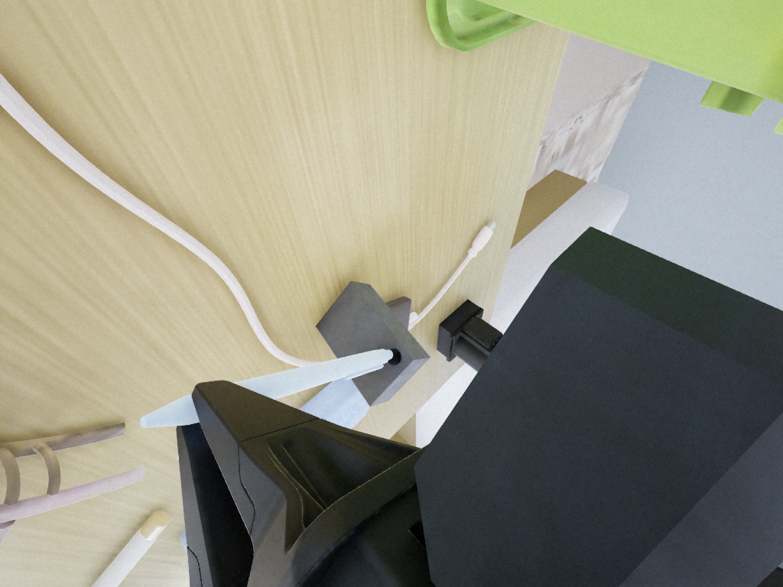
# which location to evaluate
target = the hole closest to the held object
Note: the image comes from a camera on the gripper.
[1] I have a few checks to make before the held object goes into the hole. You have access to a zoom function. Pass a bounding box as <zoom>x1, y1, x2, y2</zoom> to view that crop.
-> <zoom>330, 310, 430, 410</zoom>
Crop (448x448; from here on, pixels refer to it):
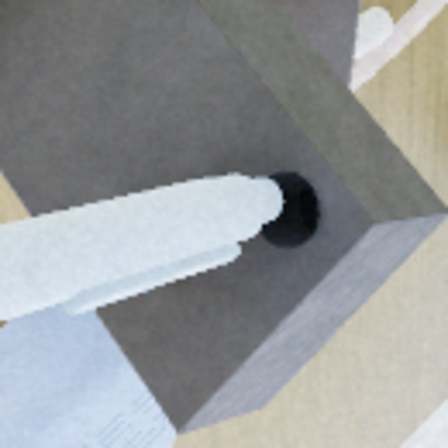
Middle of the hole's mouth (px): [286, 210]
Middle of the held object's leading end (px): [263, 199]
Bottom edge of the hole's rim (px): [290, 249]
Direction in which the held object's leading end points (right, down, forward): [0.45, 0.03, 0.89]
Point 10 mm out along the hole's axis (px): [247, 214]
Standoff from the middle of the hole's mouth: 1.5 mm
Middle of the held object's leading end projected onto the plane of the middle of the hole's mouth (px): [269, 199]
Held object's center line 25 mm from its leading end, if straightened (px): [160, 211]
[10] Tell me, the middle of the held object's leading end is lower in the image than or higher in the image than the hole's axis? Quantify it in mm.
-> 1.8 mm higher
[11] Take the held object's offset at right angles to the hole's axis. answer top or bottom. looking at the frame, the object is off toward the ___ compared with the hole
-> top
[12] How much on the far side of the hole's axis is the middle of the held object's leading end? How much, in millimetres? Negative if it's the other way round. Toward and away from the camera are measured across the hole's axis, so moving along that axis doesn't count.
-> 2.7
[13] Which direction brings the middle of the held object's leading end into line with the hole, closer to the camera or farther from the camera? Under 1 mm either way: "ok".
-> Closer
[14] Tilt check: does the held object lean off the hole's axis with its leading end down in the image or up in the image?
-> Up
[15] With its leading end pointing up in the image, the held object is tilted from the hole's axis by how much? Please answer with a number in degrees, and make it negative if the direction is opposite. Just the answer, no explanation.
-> 4
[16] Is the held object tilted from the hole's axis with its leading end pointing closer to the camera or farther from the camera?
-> Farther
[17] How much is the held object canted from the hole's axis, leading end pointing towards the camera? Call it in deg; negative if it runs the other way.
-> -5
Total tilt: 7°
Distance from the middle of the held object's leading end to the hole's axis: 3.3 mm
